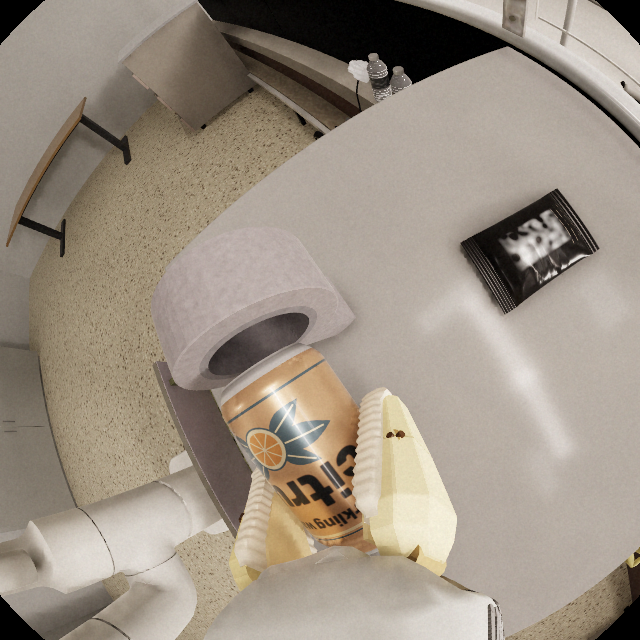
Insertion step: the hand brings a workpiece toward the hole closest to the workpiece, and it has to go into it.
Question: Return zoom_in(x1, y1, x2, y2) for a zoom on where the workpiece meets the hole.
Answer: zoom_in(120, 280, 450, 610)
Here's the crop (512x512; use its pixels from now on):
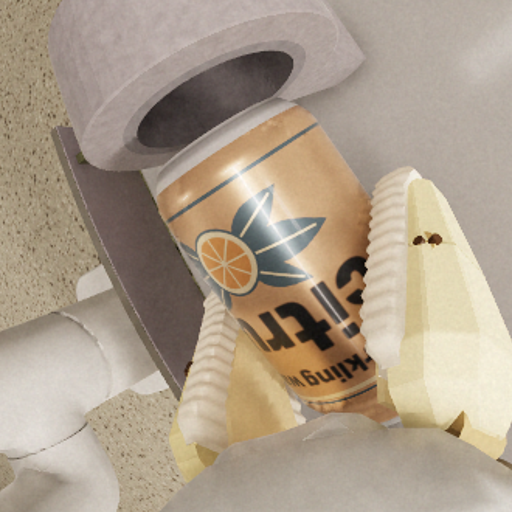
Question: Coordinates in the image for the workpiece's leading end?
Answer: (217, 136)
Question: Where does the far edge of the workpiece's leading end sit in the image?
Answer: (221, 143)
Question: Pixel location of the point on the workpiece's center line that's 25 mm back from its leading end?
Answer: (256, 195)
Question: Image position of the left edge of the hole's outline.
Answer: (141, 143)
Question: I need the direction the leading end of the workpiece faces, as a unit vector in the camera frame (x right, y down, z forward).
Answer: [-0.57, -0.81, 0.14]
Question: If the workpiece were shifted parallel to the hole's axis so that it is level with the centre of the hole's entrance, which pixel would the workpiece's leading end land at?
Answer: (202, 107)
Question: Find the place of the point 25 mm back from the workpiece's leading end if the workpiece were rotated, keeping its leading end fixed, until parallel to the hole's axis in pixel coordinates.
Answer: (251, 197)
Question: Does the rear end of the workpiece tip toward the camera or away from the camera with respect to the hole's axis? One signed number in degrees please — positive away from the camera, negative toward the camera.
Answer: 9
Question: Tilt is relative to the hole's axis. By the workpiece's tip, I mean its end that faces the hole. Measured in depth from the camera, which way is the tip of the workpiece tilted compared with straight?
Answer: Toward the camera
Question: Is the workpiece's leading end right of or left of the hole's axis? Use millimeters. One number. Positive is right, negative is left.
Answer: -5.6
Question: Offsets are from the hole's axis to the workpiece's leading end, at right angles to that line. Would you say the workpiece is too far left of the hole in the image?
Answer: Yes
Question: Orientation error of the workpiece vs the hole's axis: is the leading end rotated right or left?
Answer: left
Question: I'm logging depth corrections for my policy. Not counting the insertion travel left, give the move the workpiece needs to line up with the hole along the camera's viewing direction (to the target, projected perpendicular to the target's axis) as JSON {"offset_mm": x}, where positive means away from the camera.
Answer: {"offset_mm": 4.5}
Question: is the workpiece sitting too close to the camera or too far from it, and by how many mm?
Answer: too close to the camera, 4.5 mm
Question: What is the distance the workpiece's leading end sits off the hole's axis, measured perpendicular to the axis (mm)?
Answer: 7.2
